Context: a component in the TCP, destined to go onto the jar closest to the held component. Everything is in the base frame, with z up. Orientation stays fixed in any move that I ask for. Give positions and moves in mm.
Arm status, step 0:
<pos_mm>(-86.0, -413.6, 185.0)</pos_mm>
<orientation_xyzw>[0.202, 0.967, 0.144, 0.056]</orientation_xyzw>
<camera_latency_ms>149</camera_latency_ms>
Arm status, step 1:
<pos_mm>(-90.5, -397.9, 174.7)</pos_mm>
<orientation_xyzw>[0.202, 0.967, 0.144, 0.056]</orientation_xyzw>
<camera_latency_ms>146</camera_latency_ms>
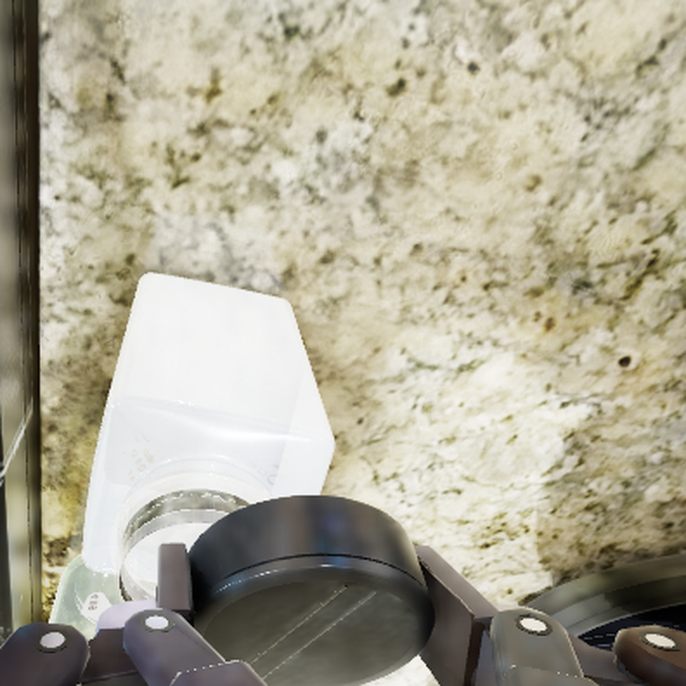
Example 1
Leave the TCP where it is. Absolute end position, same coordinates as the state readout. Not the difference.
(-90.5, -397.9, 174.7)

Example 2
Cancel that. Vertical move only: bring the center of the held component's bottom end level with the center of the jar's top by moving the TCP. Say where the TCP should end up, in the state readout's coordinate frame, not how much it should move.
(-90.5, -397.9, 158.1)

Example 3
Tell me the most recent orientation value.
[0.202, 0.967, 0.144, 0.056]
